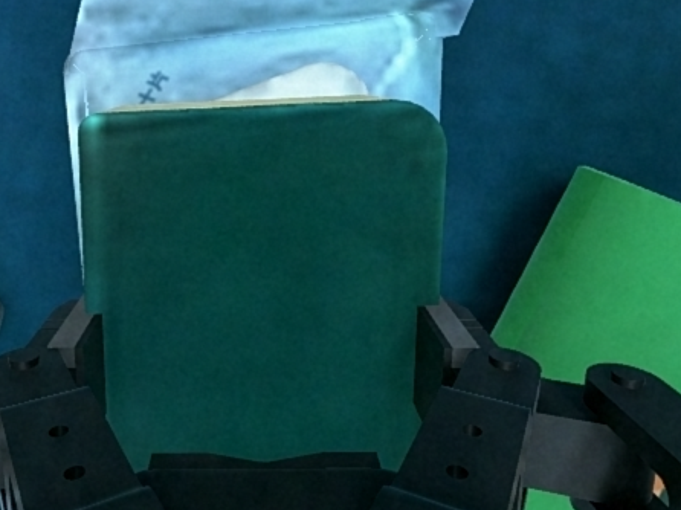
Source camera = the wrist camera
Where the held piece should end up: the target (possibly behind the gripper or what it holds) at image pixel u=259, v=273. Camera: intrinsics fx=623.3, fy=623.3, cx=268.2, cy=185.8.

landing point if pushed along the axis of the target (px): (260, 274)
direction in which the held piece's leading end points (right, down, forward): [-0.07, -0.17, 0.98]
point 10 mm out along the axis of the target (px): (257, 285)
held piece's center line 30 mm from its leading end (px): (262, 344)
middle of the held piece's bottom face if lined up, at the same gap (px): (255, 295)
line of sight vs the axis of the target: 19 degrees
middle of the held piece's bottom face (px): (255, 296)

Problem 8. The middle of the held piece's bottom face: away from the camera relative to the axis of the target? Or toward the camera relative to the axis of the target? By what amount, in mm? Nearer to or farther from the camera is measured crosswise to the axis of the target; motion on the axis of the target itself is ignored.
away, 0.3 mm

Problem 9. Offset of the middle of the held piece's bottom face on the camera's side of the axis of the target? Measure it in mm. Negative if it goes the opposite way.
-0.3
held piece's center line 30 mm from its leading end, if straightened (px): (245, 346)
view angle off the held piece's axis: 20 degrees

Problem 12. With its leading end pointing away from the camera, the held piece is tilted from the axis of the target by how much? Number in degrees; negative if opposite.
2

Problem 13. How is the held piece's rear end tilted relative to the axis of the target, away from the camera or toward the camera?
toward
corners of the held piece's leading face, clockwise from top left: (105, 95), (400, 95), (386, 471), (122, 482)

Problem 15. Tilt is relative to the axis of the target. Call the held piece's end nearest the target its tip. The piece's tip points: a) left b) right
a

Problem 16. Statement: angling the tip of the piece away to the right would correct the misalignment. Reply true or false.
true
